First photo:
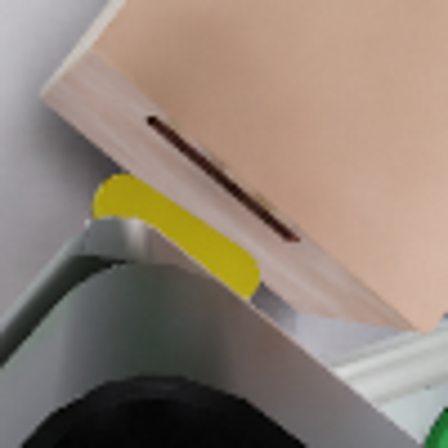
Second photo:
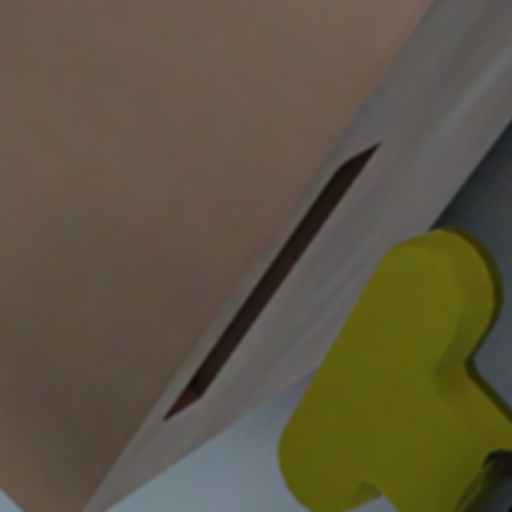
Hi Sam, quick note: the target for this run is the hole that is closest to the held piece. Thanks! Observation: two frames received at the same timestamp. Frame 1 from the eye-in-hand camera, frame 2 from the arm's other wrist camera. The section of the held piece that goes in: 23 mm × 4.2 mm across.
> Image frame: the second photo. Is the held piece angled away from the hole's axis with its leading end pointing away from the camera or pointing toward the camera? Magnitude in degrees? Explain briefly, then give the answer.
If it were straight, the held piece would be seen about 81° from end-on
It's seen about 71° from end-on
Its back end leans 81 - 71 = 10° toward the camera, so its leading end points away from the camera
Answer: Away, 10°

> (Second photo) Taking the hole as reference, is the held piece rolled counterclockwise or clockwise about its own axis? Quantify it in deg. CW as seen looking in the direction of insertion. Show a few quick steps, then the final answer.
Across its leading end, its midline runs from [281, 439] to [417, 218]
Matched to the hole, that would run from [267, 444] to [430, 214]
So it's rolled about 7° counterclockwise
Answer: Counterclockwise, 7°
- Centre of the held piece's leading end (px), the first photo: [193, 217]
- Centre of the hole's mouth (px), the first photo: [223, 180]
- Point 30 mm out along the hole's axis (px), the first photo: [76, 377]
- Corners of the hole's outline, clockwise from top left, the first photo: [142, 120], [154, 114], [303, 241], [286, 241]
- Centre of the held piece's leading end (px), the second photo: [345, 335]
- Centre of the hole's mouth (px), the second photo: [265, 289]
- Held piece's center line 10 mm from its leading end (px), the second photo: [447, 450]
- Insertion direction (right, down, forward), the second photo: [-0.71, -0.68, 0.19]
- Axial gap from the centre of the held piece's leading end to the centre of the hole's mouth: 5.4 mm
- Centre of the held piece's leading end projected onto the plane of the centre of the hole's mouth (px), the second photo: [283, 277]
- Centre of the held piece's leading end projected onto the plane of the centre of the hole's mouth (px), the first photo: [218, 182]

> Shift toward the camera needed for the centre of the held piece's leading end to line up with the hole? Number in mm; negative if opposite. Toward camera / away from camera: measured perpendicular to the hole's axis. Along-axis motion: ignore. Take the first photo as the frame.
2.0

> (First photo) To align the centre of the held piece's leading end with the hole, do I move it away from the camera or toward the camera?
Toward
